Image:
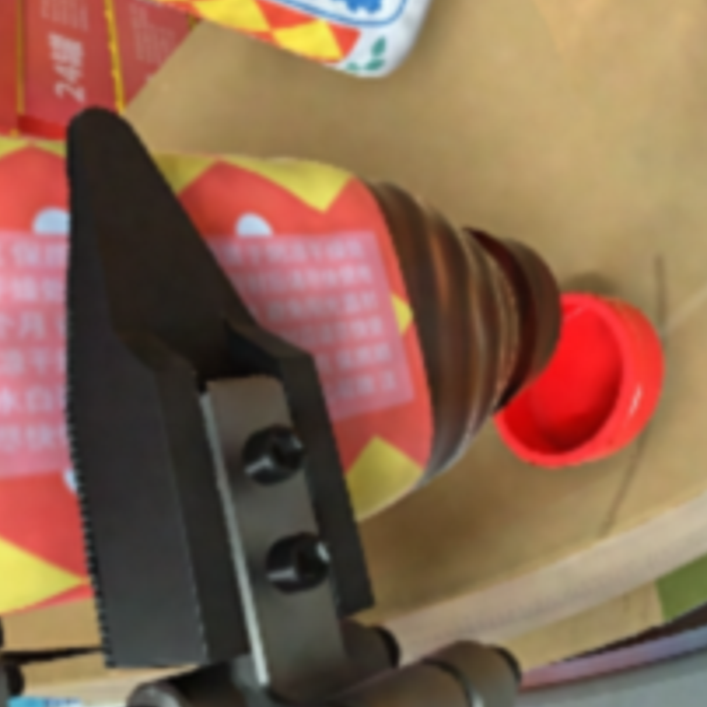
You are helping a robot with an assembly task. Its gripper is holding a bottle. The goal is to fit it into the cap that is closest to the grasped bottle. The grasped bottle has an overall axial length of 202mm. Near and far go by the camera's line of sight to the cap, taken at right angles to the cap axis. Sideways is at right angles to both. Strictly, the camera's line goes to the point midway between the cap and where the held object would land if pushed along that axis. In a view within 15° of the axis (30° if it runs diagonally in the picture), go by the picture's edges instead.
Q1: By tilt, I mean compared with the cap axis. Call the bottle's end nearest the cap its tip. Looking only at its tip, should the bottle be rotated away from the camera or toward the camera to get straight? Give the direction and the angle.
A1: Toward the camera, 6.7°
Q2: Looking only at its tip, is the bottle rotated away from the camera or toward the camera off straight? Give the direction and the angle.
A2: Away from the camera, 6.7°
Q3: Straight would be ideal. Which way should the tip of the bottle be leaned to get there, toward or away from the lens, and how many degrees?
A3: Toward the lens, 6.7°
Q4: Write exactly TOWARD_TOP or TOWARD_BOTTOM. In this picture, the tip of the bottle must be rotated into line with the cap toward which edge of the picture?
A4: TOWARD_BOTTOM
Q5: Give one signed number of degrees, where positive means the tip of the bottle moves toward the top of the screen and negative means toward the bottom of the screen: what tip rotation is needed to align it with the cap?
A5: -10.0
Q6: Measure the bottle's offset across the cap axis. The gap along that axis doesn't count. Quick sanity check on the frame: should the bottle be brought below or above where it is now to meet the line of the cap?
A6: Below
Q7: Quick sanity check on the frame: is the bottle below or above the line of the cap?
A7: Above
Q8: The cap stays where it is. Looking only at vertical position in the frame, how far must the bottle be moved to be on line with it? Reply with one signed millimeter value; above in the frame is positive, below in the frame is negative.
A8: -12 mm
